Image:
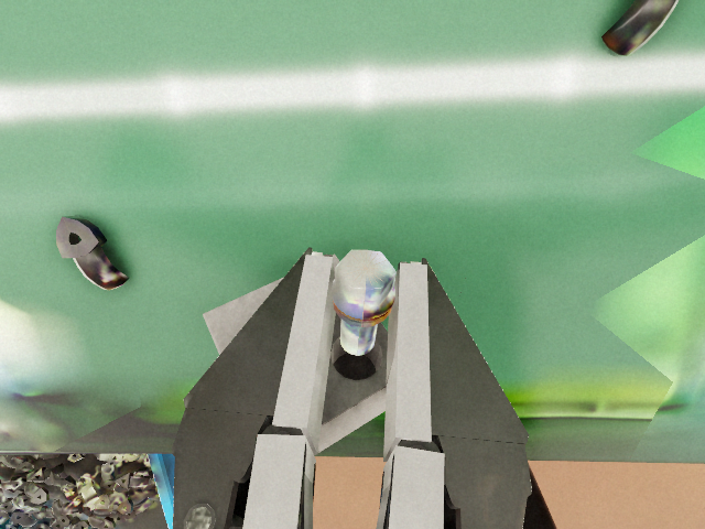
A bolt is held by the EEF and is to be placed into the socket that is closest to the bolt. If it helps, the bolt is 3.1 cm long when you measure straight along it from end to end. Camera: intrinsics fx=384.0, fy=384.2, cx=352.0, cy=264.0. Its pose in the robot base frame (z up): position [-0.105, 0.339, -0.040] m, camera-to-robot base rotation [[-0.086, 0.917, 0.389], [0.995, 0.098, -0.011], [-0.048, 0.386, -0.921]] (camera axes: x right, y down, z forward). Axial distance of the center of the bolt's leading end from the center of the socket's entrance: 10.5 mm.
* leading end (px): [357, 341]
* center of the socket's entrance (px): [356, 354]
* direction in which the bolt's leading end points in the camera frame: [-0.05, 0.67, 0.74]
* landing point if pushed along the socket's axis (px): [355, 355]
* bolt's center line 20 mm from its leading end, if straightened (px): [362, 309]

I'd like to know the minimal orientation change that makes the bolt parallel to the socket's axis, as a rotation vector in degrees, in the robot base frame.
[0, 9, 0]

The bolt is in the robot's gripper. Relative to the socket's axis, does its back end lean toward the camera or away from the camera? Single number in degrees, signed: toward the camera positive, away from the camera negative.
-9

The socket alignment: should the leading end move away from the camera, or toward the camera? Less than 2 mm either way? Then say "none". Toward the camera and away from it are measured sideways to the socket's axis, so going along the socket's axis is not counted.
none

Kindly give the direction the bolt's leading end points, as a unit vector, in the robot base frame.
[0.91, 0.01, -0.42]

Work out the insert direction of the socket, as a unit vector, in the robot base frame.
[0.83, 0.00, -0.55]

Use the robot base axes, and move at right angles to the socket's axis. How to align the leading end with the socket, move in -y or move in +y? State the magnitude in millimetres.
0 mm
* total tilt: 9 degrees
